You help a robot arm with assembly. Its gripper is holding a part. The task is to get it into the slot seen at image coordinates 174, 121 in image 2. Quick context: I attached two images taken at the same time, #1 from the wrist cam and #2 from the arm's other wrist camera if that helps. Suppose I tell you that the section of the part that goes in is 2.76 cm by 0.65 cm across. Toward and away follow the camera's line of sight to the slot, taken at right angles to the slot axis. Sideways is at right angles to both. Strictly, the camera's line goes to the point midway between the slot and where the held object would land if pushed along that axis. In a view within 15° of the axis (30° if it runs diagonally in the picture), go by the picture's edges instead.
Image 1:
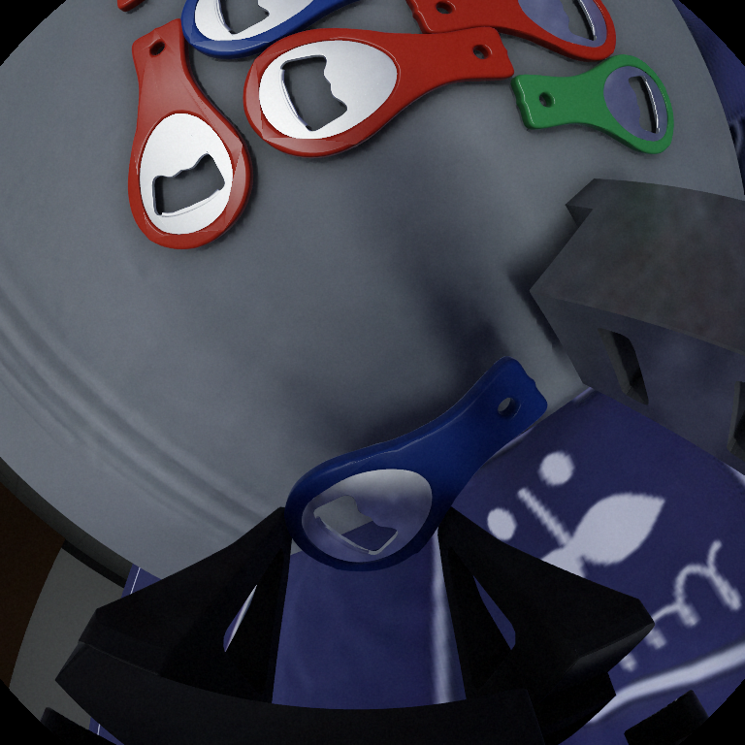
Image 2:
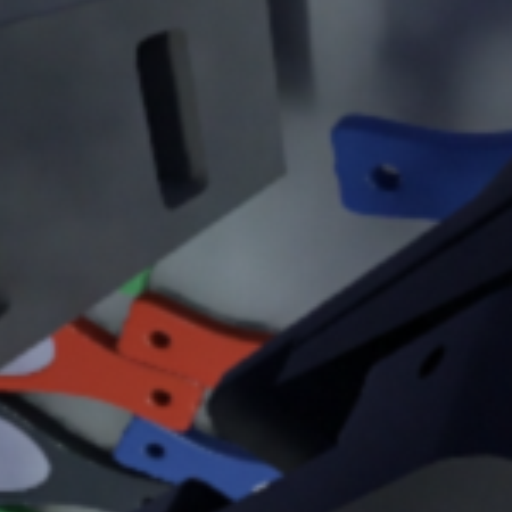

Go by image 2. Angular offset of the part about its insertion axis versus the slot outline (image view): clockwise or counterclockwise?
counterclockwise
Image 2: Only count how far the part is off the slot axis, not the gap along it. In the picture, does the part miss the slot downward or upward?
It misses downward in the picture.
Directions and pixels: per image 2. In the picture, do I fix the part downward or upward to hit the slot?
Fix it upward in the picture.
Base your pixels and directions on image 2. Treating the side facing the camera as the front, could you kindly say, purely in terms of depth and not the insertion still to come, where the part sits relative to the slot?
Behind it
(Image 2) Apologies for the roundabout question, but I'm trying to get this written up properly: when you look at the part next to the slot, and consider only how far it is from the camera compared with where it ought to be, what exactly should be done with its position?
Move it closer to the camera
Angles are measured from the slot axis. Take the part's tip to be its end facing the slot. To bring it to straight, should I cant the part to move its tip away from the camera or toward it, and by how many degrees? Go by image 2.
Tip away from the camera, 7°
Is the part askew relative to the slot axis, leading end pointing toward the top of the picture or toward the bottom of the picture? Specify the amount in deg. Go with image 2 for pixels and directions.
down, 2°
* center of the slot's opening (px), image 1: (626, 369)
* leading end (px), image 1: (531, 378)
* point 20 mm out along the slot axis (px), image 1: (589, 422)
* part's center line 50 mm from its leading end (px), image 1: (407, 486)
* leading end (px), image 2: (337, 162)
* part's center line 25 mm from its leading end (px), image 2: (456, 179)
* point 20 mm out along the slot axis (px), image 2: (270, 137)
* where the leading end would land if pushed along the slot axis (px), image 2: (245, 146)
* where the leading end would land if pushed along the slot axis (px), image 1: (572, 326)
